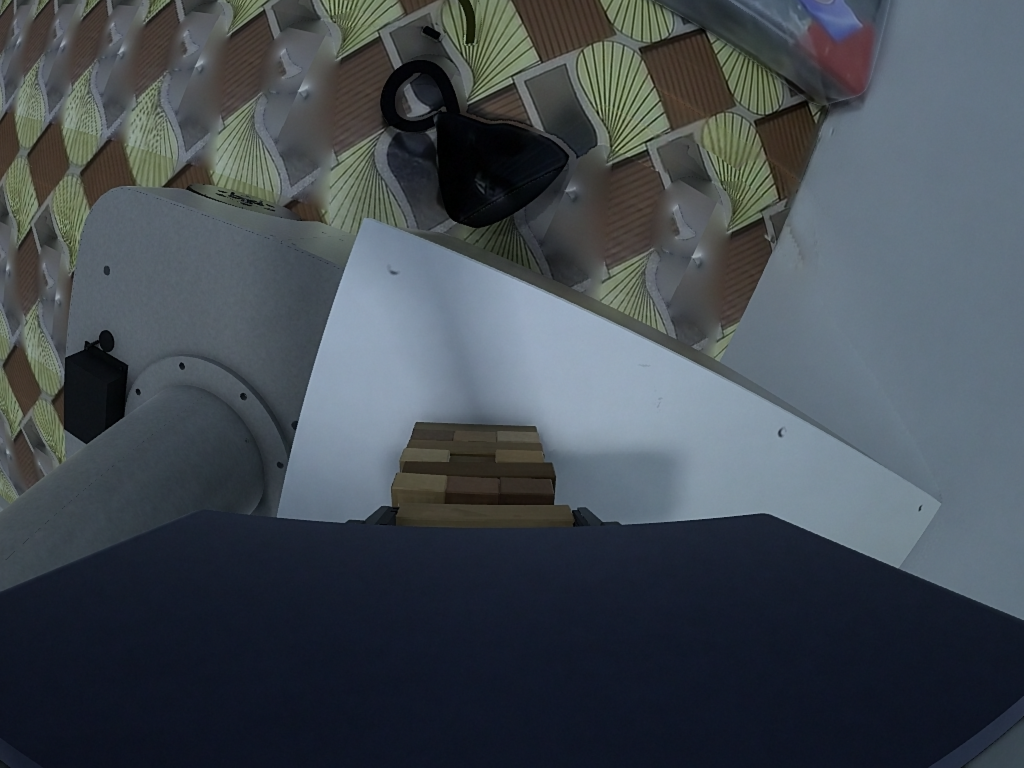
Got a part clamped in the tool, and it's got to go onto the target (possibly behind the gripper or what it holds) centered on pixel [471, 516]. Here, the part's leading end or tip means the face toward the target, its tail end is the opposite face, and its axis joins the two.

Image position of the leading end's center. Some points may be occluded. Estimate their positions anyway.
(483, 528)
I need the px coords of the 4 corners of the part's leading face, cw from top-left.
(398, 501), (569, 504), (565, 551), (402, 549)
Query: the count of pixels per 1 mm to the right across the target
2.5
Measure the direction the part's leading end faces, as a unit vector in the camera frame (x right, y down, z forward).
[-0.05, -0.20, 0.98]
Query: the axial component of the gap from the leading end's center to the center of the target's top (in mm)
8
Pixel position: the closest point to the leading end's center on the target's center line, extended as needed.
(470, 527)
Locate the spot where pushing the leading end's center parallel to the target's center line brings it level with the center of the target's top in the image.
(484, 518)
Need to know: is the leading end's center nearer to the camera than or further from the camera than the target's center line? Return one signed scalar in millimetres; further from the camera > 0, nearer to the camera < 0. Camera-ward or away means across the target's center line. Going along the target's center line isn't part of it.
1
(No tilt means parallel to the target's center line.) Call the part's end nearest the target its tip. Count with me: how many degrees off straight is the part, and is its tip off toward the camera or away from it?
6.7 degrees, away from the camera.
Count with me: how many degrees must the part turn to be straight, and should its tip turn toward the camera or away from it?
6.7 degrees, toward the camera.
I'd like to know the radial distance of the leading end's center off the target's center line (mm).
5
